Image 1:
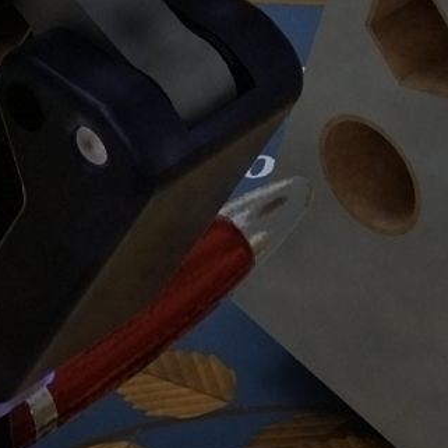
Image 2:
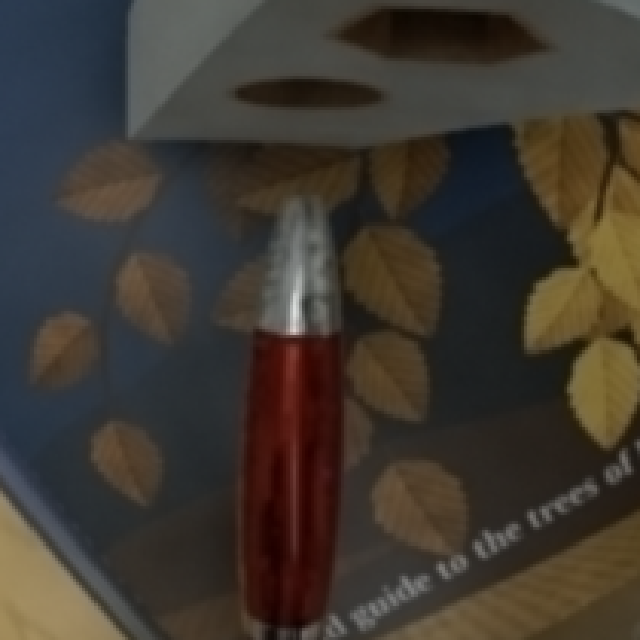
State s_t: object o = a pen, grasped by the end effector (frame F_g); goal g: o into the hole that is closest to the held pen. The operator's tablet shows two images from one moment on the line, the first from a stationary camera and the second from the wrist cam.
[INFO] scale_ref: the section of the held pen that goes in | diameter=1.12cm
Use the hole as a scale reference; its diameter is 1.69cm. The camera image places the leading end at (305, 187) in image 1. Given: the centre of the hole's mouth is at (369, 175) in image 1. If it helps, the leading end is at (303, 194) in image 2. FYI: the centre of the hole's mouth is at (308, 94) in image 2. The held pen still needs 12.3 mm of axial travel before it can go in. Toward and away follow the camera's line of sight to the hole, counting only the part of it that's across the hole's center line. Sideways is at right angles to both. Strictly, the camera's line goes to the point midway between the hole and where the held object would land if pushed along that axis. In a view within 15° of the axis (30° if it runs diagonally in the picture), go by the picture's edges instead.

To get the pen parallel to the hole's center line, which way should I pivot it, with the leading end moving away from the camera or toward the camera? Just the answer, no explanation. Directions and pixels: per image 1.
Away
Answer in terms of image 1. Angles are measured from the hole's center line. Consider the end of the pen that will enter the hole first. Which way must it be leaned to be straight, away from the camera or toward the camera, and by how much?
Away from the camera, 4°
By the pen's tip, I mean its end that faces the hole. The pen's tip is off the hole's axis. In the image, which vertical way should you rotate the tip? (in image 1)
Down
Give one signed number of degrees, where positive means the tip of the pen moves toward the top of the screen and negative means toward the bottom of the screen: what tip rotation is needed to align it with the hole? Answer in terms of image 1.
-2
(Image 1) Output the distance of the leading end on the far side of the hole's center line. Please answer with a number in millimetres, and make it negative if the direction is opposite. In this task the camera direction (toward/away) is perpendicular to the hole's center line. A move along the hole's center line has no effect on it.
-3
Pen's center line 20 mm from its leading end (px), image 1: (202, 263)
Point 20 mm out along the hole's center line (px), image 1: (271, 241)
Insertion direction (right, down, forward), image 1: [0.68, -0.47, 0.57]
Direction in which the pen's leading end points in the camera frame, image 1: [0.69, -0.52, 0.50]
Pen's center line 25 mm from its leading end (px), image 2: (294, 408)
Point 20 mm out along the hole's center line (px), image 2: (306, 261)
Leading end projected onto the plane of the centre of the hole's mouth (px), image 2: (304, 86)
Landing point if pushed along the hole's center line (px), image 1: (365, 146)
